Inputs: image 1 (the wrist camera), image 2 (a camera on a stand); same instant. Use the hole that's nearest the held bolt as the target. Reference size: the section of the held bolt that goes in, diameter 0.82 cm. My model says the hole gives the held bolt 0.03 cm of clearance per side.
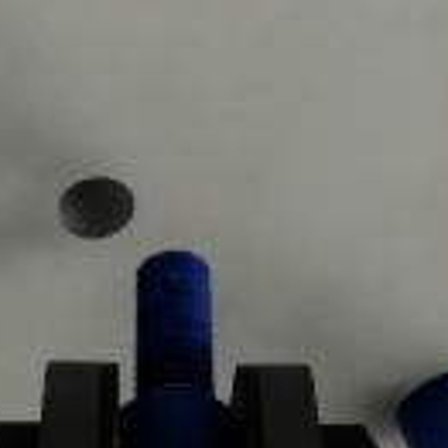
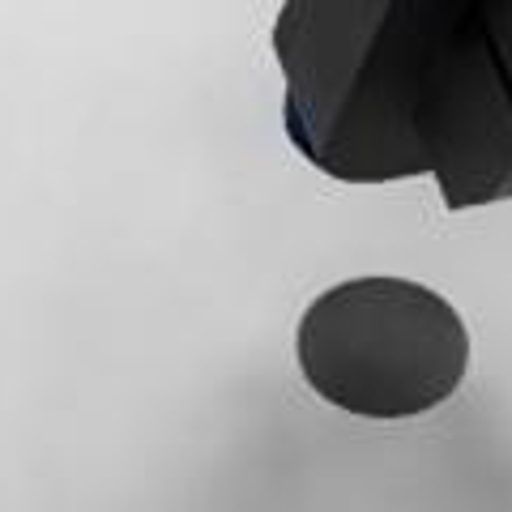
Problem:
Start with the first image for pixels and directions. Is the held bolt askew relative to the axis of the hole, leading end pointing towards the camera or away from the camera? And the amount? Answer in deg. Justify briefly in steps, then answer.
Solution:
If it were straight, the held bolt would be seen about 44° from end-on
It's seen about 49° from end-on
Its back end leans 49 - 44 = 5° away from the camera, so its leading end points towards the camera
=> Towards, 5°
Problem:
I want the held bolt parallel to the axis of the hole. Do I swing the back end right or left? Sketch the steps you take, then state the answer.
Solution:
Leading end at (173, 272)
20 mm back along its center line: (175, 422)
If it were straight, that would be at (216, 405)
The difference has a component of 44.2 px left
At about 10.04 px/mm, that's 44.2 / 10.04 = 4.4 mm
Its back end leans asin(4.4 / 20) = 13° that way, so its leading end points right
=> Right
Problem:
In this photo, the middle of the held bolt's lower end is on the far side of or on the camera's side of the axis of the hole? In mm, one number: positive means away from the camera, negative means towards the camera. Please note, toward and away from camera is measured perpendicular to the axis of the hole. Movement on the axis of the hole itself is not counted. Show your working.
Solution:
The first image: leading end at (173, 272), hole at (95, 209)
The second image: leading end at (358, 119), hole at (382, 345)
Let g be the gap along the axis, d the offset away from the first image's camera, and s the offset to the right in the first image
s ≈ 6.4 mm
In the first image it looks 9.0 mm out along the axis: 0.64 g + 0.77 d - 0.03 s = 9.0
In the second image it looks -1.5 mm across the axis (right is positive): 0.82 d - 0.58 s = -1.5
Solving: g = 11.1 mm, d = 2.7 mm
=> 2.7
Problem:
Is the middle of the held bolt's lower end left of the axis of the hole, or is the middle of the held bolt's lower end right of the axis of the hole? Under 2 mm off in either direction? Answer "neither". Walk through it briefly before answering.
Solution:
Leading end at (173, 272), hole at (95, 209)
Gap along the axis ≈ 11.1 mm
Pushed straight in, it lands at (153, 211)
Its miss has a component of 54.5 px right
Scale that way ≈ 8.51 px/mm
Offset = 54.5 / 8.51 = 6.4 mm
=> Right
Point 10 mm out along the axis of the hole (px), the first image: (110, 265)
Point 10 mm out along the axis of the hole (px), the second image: (385, 235)
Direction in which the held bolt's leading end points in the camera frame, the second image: [-0.04, 0.56, 0.82]
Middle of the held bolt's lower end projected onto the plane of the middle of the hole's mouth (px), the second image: (356, 243)
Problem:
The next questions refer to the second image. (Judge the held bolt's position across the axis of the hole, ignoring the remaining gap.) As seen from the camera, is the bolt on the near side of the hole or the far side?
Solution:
far
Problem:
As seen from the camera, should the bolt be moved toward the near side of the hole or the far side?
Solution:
near
